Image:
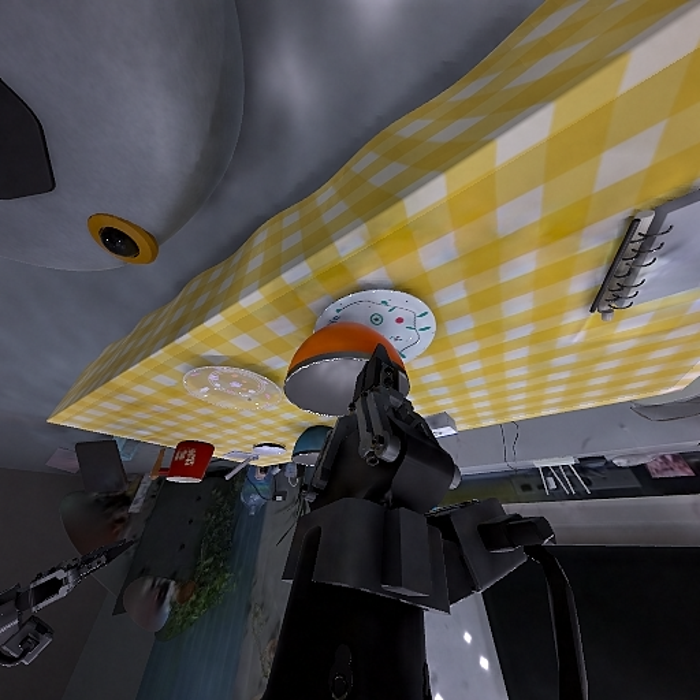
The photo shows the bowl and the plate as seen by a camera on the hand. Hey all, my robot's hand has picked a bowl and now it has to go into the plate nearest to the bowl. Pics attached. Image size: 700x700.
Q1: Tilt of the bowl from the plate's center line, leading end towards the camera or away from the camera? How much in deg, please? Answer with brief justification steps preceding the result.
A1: If it were straight, the bowl would be seen about 50° from end-on
It's seen about 50° from end-on
Its back end leans 50 - 50 = 0°
Final answer: 0°
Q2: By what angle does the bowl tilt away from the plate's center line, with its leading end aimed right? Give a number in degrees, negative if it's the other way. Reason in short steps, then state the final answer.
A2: Leading end at (346, 341)
50 mm back along its center line: (346, 378)
If it were straight, that would be at (346, 378)
The difference has a component of 0.1 px right
At about 0.96 px/mm, that's 0.1 / 0.96 = 0.1 mm
Its back end leans asin(0.1 / 50) = 0° that way
Final answer: 0
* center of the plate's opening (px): (373, 339)
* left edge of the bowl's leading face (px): (317, 343)
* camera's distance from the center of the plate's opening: 27.3 cm
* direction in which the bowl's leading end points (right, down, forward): [-0.02, -0.79, 0.61]
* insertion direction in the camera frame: [-0.02, -0.79, 0.61]
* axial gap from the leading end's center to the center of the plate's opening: 3.3 mm
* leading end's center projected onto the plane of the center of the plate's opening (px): (346, 339)
